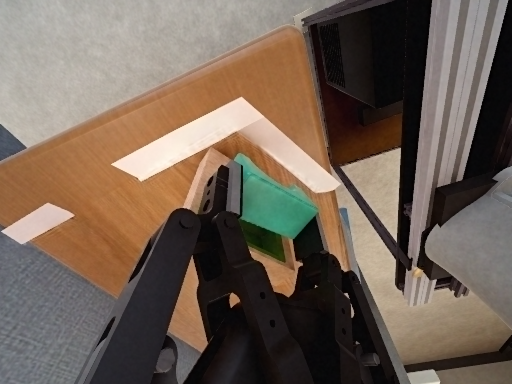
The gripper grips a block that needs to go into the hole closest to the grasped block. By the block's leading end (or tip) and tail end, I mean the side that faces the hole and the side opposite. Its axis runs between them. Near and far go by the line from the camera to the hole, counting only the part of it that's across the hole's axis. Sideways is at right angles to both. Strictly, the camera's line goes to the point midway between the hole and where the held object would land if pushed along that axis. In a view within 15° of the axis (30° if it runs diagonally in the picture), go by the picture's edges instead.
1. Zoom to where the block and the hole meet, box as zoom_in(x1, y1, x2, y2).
zoom_in(170, 120, 350, 300)
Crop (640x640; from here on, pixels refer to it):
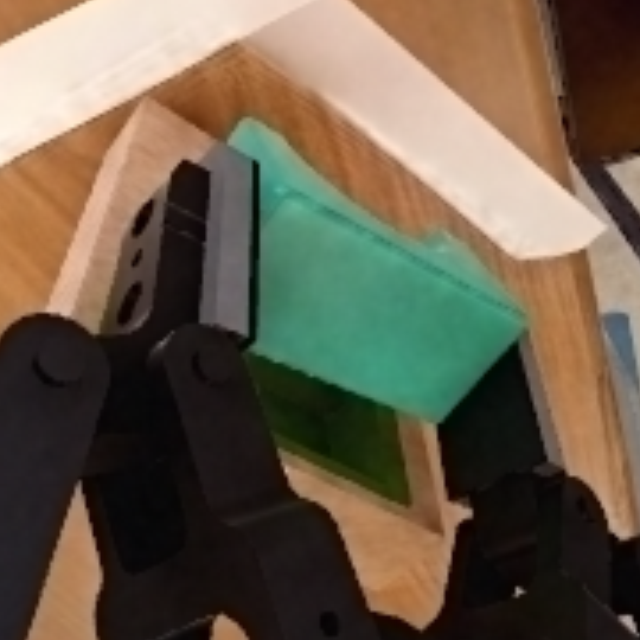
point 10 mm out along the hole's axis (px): (297,343)
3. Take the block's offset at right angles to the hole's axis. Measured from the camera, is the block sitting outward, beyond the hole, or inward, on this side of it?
Inward
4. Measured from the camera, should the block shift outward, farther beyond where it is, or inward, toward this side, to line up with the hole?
Outward
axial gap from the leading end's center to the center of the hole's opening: 14.8 mm
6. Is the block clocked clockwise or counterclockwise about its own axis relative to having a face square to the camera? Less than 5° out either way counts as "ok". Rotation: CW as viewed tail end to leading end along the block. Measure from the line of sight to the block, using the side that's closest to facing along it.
counterclockwise
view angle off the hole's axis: 55°
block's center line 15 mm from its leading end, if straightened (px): (351,286)
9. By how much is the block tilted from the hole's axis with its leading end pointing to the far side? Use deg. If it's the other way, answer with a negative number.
-8
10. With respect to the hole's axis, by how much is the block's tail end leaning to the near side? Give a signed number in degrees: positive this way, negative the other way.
-8
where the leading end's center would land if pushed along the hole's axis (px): (258,379)
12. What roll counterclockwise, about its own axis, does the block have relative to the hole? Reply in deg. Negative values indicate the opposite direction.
9
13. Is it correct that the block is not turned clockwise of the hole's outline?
Yes
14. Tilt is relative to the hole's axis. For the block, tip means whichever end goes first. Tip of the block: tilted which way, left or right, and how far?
6° to the right
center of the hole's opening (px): (268,372)
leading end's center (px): (302,335)
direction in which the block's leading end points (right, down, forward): [-0.57, 0.76, 0.30]
